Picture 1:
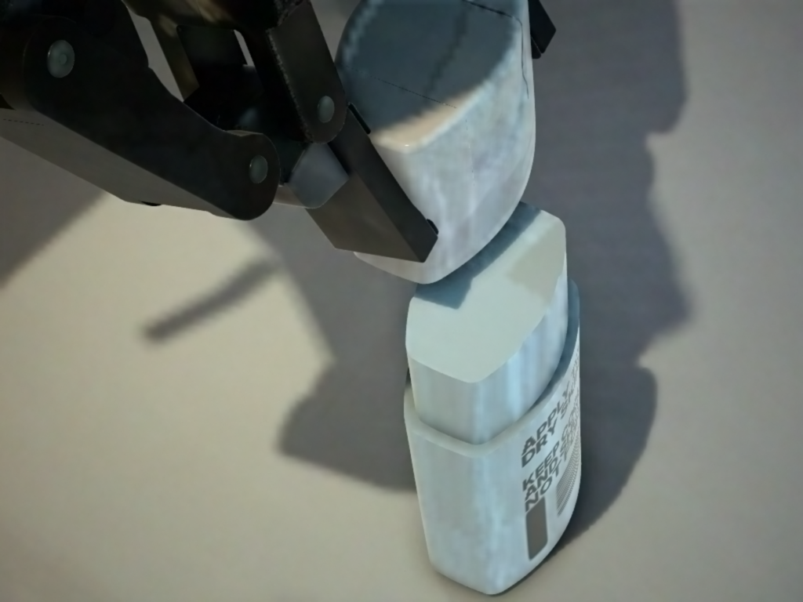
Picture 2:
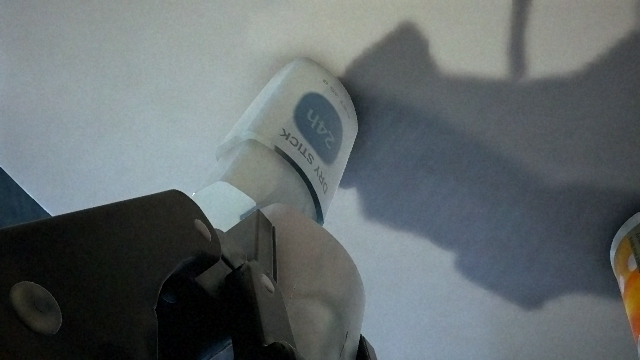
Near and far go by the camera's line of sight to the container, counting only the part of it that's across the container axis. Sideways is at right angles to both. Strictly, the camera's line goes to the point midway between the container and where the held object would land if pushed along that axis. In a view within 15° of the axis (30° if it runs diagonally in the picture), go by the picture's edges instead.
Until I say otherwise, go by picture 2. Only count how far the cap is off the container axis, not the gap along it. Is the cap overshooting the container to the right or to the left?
right
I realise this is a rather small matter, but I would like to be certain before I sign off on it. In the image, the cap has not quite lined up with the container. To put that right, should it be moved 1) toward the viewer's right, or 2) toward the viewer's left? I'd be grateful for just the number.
2
